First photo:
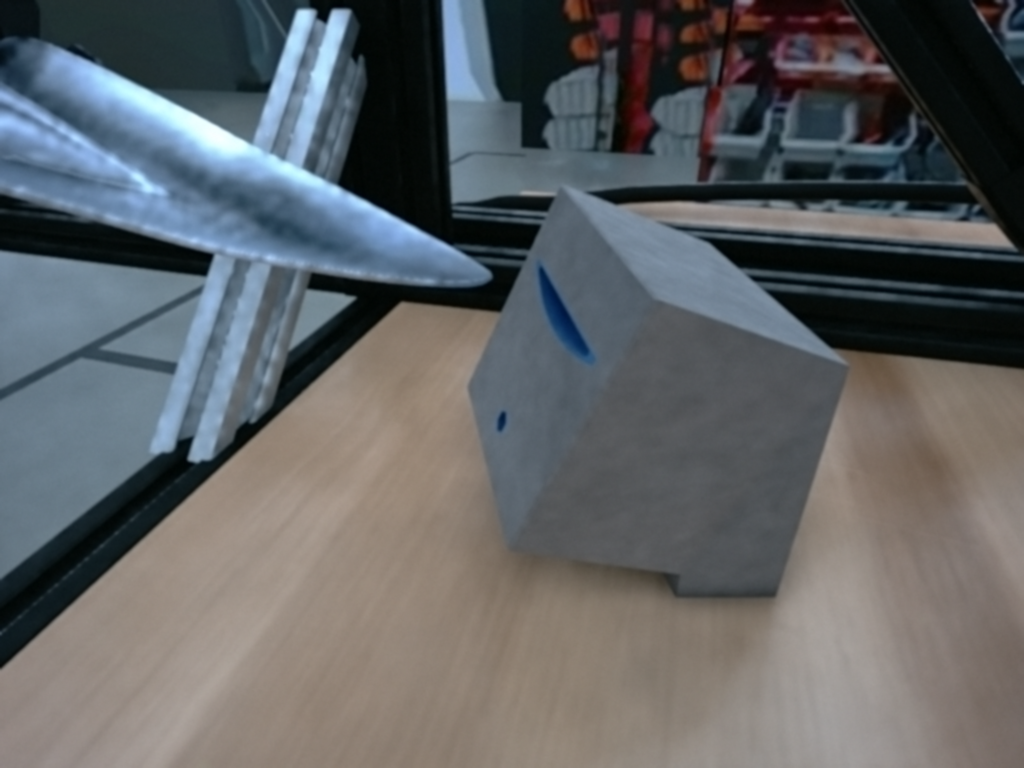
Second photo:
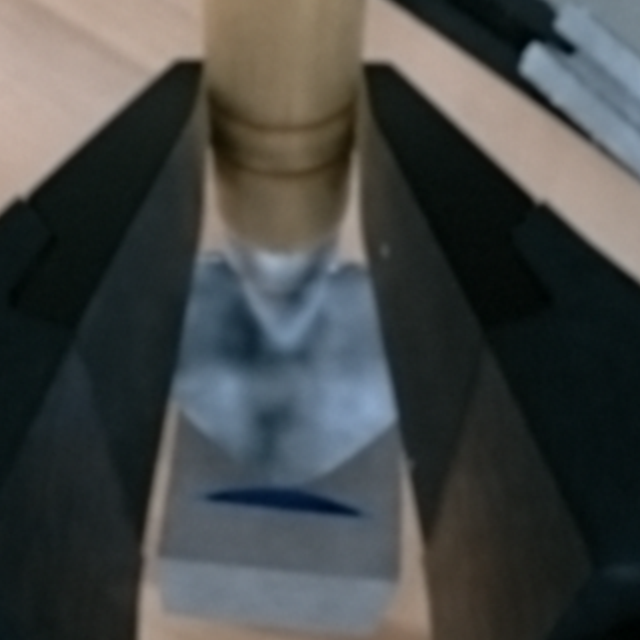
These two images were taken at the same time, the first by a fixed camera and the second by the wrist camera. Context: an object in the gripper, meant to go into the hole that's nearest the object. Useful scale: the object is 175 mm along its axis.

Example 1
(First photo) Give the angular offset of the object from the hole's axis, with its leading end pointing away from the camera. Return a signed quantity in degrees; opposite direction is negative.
5
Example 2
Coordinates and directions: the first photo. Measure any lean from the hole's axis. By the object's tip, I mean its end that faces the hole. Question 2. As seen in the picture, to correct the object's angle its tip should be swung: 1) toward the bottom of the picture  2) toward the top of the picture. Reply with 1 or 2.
1
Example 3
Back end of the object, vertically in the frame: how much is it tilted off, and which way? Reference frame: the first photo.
2°, down
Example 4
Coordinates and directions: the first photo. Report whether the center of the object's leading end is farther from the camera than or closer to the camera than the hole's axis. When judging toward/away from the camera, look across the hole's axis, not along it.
Closer
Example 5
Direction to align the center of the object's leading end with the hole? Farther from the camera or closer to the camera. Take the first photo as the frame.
Farther
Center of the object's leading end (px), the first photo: [491, 276]
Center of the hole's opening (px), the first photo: [557, 313]
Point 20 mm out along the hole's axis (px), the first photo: [452, 281]
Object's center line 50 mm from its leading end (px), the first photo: [146, 178]
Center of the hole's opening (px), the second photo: [284, 499]
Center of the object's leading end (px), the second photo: [286, 484]
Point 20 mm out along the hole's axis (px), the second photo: [292, 457]
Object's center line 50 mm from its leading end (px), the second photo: [285, 343]
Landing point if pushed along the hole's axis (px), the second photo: [280, 512]
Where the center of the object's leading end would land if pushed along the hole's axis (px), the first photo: [565, 300]
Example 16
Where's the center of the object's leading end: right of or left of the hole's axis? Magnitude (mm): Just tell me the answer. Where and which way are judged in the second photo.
Left, 0.1 mm
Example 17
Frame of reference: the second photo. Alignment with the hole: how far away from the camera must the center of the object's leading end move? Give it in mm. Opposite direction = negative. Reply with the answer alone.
3.1
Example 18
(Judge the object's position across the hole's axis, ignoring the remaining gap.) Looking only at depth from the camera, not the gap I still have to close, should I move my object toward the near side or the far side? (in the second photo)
Toward the far side.
